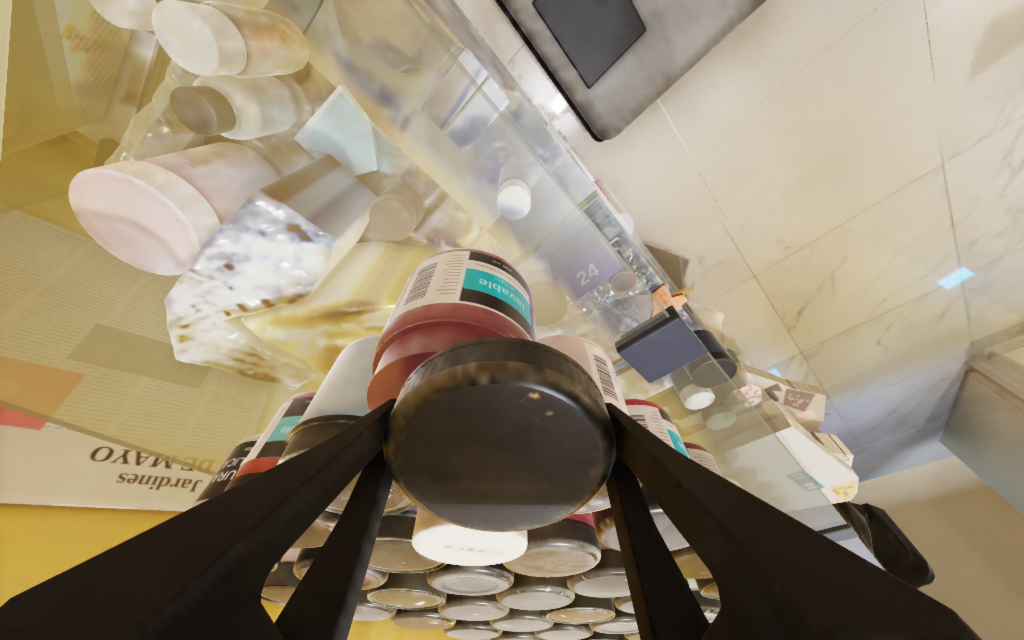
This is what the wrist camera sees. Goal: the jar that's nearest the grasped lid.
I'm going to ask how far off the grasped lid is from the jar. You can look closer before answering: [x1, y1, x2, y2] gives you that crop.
[230, 150, 710, 630]
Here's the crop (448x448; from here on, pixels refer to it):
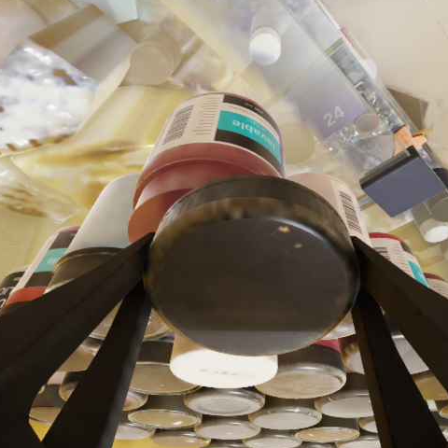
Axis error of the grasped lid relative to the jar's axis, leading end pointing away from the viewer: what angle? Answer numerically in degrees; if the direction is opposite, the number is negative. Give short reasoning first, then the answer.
Leading end at (253, 259)
10 mm back along its center line: (252, 282)
If it were straight, that would be at (252, 285)
The difference has a component of 3.3 px toward the viewer
At about 1.66 px/mm, that's 3.3 / 1.66 = 2.0 mm
Its back end leans asin(2.0 / 10) = 12° that way, so its leading end points away from the viewer
So: 12
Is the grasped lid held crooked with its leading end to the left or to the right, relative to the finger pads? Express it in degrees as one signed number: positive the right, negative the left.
0
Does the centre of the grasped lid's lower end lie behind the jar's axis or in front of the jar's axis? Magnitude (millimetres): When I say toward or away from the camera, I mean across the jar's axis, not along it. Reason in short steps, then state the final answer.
Leading end at (253, 259), jar at (205, 243)
Gap along the axis ≈ 12.6 mm
Pushed straight on, it lands at (254, 230)
Its miss has a component of 16.5 px toward the viewer
Scale that way ≈ 1.59 px/mm
Offset = 16.5 / 1.59 = 10.4 mm
So: 10.4 mm in front
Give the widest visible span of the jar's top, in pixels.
155
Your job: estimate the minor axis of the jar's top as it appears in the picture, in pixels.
94
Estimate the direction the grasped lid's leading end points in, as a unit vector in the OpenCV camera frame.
[0.00, -0.44, 0.90]
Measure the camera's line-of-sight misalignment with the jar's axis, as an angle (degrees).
54
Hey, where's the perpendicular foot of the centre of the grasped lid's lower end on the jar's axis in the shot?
(200, 271)
